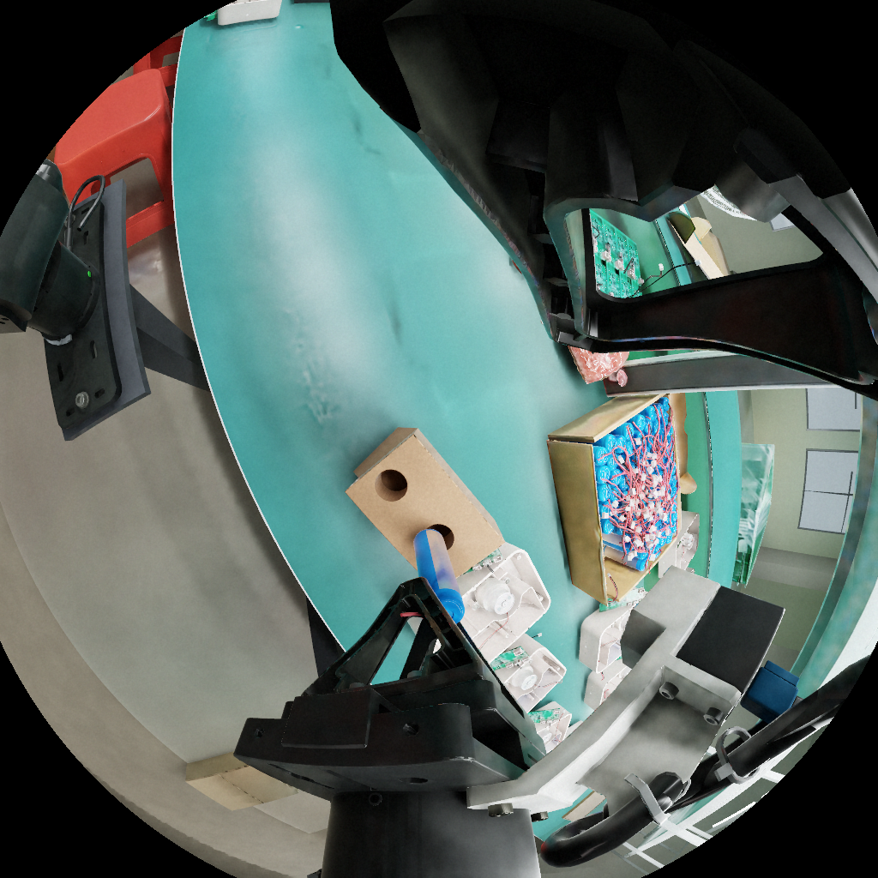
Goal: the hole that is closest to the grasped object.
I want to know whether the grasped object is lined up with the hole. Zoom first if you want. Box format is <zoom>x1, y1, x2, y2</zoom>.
<zoom>370, 500, 500, 630</zoom>
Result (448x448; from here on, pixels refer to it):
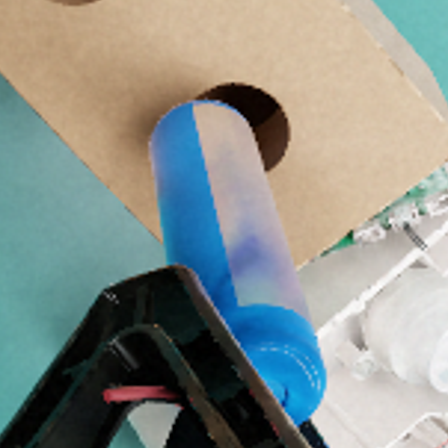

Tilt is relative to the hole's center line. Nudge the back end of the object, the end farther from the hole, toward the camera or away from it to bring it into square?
Toward the camera

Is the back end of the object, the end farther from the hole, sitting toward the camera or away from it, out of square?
Away from it

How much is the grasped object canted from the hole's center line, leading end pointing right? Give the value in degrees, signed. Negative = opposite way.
-8

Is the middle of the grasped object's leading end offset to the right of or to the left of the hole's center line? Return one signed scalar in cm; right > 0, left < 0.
-0.60

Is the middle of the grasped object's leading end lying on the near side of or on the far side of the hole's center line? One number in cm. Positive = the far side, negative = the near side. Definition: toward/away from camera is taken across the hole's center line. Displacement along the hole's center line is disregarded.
-0.04

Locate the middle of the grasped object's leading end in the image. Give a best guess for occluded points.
[200, 141]

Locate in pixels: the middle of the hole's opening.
[234, 133]

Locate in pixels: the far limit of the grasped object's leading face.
[198, 184]

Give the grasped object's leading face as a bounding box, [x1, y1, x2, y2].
[148, 97, 251, 184]

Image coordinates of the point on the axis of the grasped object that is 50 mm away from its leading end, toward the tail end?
[242, 323]

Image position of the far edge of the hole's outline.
[233, 182]

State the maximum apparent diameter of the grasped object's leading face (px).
103 px

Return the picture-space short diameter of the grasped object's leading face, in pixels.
85 px

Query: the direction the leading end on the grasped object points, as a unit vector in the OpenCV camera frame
[-0.14, -0.24, 0.96]

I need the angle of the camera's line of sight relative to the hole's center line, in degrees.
24°

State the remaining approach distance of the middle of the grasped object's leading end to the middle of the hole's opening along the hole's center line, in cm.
0.49 cm

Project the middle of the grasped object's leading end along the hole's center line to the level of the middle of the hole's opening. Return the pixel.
[201, 130]

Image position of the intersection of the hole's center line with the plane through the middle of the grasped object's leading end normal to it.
[234, 144]
